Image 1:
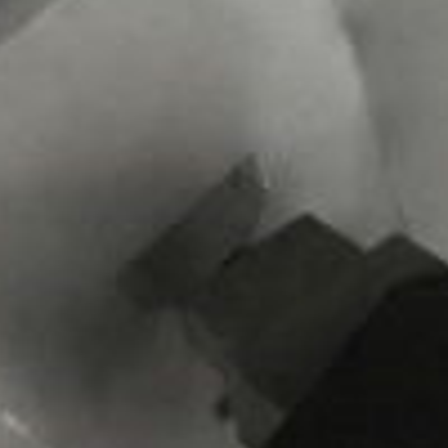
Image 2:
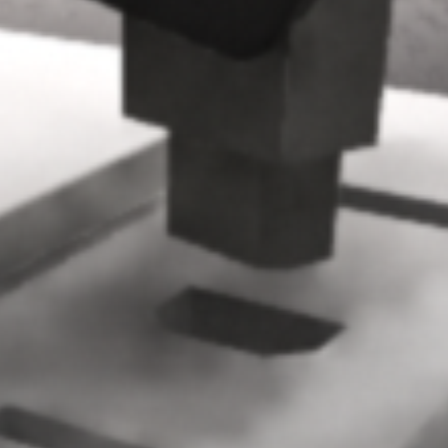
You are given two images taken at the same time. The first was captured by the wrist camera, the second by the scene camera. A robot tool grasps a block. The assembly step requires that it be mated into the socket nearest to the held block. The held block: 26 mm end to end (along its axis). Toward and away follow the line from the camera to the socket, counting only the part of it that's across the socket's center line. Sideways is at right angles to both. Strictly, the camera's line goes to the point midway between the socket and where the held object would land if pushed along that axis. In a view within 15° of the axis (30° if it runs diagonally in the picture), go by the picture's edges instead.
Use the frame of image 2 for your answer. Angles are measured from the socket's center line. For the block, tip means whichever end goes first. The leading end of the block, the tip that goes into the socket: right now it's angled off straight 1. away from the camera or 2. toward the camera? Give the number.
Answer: 2

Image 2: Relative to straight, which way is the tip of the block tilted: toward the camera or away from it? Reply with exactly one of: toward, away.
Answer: toward

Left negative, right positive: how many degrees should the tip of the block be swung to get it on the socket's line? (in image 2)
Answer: 3°
